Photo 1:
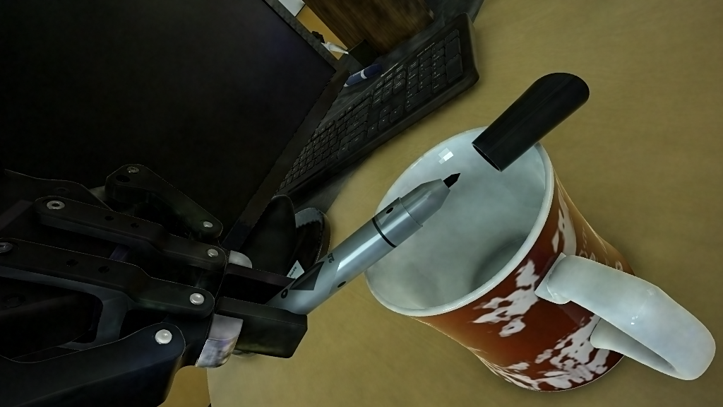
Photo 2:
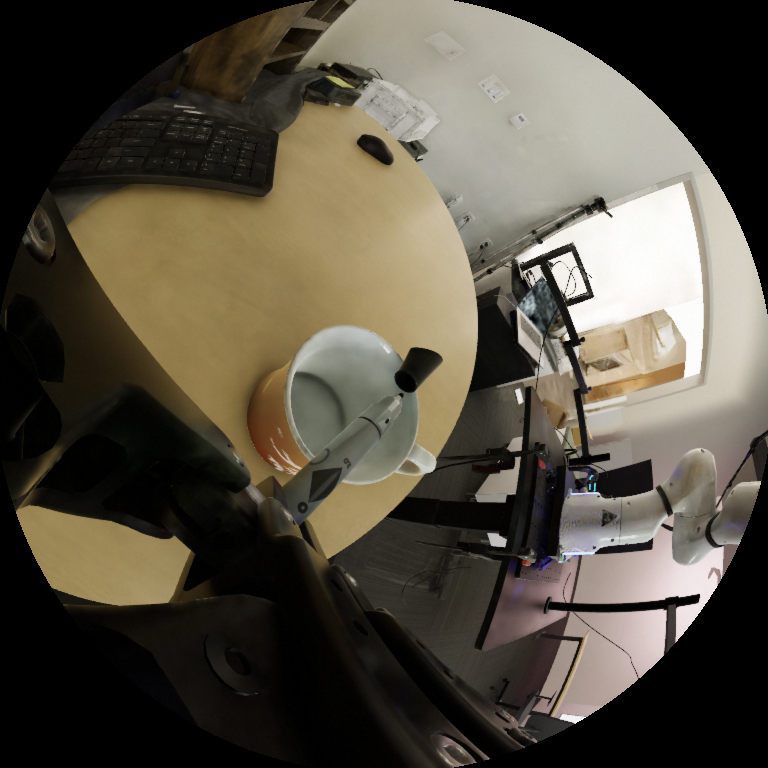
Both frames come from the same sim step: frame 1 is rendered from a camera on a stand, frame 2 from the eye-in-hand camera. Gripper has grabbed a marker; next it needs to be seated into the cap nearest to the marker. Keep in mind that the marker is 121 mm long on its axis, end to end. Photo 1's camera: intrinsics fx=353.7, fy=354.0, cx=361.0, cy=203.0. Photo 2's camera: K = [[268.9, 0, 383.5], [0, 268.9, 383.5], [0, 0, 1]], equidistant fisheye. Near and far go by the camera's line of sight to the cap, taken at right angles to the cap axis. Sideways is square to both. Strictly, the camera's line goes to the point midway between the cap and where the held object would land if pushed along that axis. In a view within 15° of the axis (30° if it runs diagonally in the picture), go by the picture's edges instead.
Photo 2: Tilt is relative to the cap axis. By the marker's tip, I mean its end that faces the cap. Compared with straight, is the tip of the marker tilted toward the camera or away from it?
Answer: The tip is tilted 6° away from the camera.
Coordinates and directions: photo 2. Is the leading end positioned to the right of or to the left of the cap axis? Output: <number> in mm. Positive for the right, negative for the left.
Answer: 3.7
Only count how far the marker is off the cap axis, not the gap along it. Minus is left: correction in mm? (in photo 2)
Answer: -3.7 mm
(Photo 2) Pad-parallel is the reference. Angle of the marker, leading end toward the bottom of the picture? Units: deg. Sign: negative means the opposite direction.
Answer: -1
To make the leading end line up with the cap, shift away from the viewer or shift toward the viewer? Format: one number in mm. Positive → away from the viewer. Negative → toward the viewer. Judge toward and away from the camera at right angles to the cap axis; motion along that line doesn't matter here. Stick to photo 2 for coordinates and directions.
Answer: 3.6
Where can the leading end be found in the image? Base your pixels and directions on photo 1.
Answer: (460,172)
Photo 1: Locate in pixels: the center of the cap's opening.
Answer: (486,157)
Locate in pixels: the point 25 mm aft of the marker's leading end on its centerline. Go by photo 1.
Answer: (408,213)
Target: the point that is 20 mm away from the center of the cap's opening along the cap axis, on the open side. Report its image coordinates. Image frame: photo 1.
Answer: (447,193)
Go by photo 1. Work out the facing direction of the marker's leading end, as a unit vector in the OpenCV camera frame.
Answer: [0.75, -0.62, -0.23]
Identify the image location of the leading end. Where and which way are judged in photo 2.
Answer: (403,392)
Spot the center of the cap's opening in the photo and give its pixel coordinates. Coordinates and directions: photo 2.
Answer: (405,381)
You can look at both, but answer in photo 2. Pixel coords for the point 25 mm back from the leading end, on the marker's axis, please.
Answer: (380,416)
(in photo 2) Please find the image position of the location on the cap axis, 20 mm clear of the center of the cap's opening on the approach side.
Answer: (387,400)
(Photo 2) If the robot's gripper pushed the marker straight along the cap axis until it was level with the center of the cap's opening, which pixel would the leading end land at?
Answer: (412,383)
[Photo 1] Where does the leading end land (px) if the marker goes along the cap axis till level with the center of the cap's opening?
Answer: (482,152)
